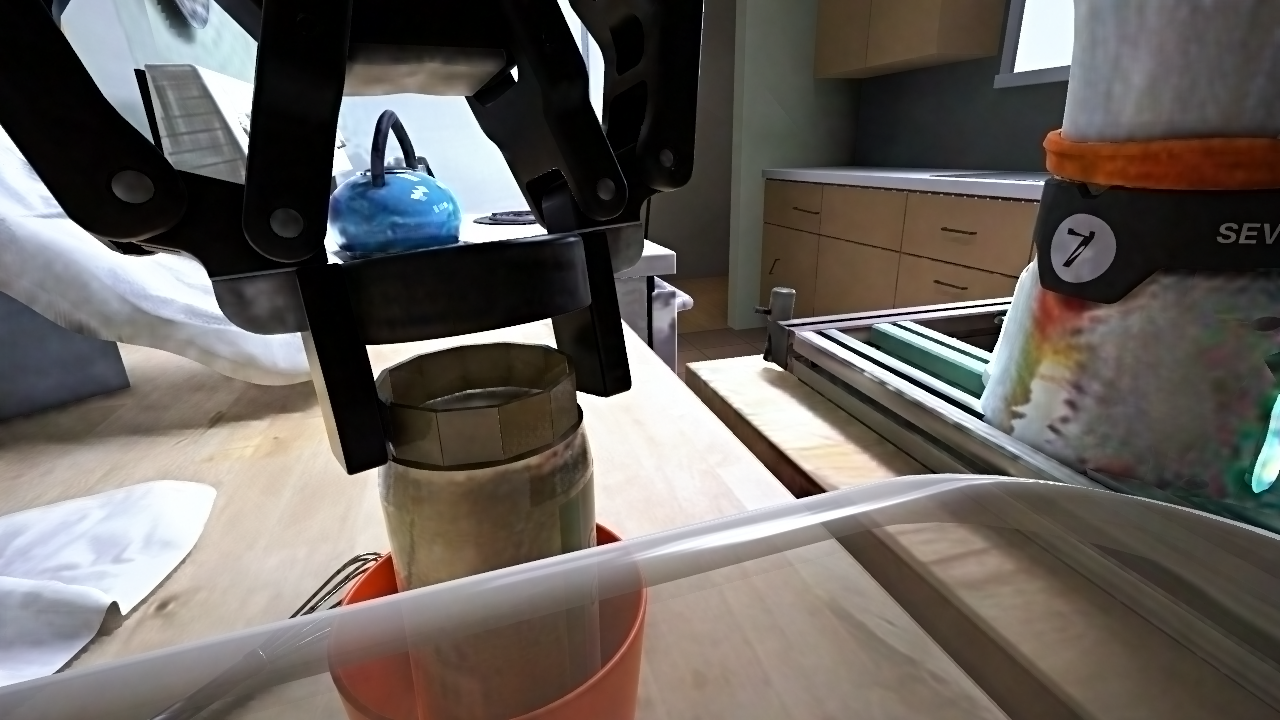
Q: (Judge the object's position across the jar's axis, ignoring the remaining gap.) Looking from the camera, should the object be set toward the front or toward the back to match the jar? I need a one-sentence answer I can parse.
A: It should be set toward the back.
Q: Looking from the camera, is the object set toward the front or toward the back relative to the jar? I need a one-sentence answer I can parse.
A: It is set toward the front.
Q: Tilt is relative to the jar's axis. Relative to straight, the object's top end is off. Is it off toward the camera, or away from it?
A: away
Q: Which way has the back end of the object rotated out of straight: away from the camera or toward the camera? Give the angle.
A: Away from the camera, 8°
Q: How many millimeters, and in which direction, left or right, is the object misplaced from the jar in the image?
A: 1 mm, right
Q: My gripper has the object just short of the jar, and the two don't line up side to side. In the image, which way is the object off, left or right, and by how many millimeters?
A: Right, 1 mm
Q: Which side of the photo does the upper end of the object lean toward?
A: The left.
